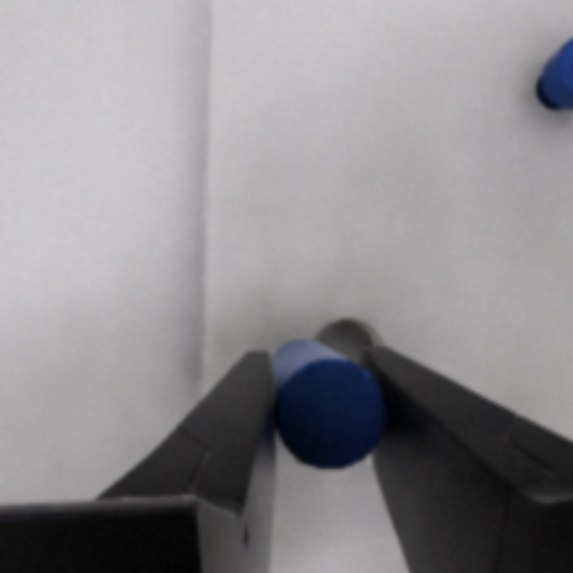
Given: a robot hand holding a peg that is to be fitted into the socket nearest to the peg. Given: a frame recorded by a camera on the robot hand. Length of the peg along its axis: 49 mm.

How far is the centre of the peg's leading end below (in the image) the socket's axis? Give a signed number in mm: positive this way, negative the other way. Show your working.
Leading end at (303,375), socket at (347,357)
Gap along the axis ≈ 0.7 mm
Pushed straight in, it lands at (302,375)
Its miss has a component of 18.0 px down in the image
Scale that way ≈ 4.58 px/mm
Offset = 18.0 / 4.58 = 3.9 mm
So: 3.9

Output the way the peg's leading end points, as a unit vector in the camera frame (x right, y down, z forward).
[0.00, -0.05, 1.00]

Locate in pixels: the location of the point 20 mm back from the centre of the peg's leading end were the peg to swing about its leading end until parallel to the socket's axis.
(312,385)
